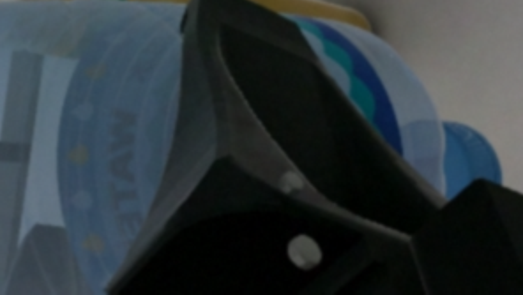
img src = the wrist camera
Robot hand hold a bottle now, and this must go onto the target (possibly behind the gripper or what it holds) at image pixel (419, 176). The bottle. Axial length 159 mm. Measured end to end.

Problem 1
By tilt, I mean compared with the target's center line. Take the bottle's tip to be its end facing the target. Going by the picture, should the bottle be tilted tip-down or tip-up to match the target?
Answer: tip-down
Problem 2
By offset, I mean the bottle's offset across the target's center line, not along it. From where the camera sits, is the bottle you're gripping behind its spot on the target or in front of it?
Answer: In front
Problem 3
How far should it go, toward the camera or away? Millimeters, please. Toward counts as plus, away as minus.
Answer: -2 mm
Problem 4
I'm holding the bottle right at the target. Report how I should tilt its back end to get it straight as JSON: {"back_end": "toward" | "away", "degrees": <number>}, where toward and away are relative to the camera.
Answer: {"back_end": "away", "degrees": 4}
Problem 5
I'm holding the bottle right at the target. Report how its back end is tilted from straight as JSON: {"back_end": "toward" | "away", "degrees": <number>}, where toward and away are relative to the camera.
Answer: {"back_end": "toward", "degrees": 4}
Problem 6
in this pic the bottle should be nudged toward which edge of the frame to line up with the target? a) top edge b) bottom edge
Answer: b
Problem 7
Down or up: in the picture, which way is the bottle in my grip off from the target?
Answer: up
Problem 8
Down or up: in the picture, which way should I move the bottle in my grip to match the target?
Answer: down
